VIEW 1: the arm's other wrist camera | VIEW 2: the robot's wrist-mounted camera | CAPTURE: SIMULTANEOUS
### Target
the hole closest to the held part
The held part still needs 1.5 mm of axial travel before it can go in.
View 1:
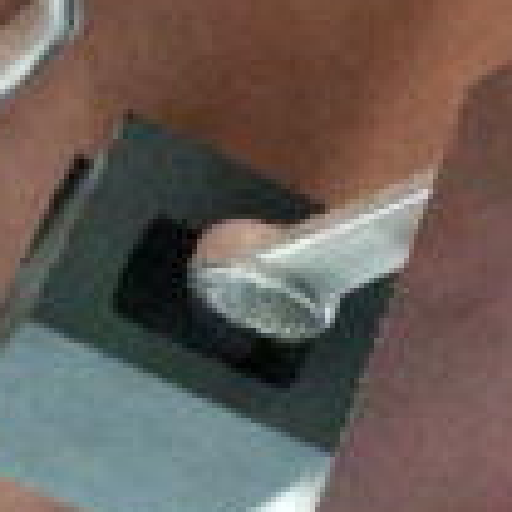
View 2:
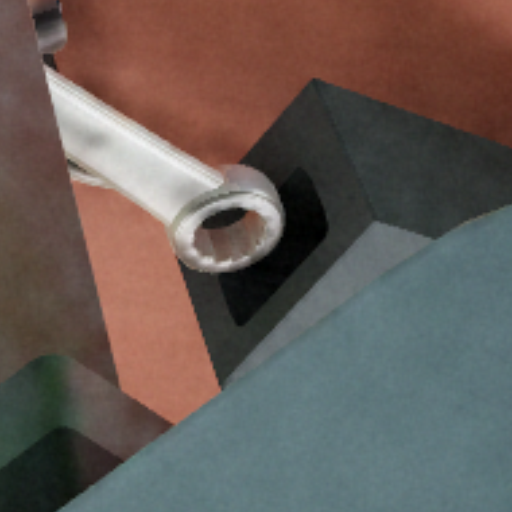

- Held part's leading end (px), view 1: (227, 297)
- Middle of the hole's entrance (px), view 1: (221, 302)
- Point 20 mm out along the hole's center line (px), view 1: (283, 242)
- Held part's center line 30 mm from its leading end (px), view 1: (393, 226)
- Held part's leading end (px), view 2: (261, 242)
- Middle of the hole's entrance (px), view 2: (270, 247)
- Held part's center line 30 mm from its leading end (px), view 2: (103, 142)
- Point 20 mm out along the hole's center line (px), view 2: (145, 209)
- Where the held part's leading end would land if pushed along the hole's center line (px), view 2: (270, 245)
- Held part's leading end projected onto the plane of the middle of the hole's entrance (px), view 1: (223, 301)

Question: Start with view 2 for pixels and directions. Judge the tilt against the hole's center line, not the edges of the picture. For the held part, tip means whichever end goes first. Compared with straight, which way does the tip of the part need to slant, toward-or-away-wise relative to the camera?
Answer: Toward the camera

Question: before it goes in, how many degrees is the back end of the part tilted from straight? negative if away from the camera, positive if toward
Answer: +7°

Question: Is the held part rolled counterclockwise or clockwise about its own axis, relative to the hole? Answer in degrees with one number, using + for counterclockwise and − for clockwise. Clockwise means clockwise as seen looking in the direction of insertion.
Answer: 1

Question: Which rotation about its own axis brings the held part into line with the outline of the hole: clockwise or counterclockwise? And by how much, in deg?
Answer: Clockwise, 1 degree
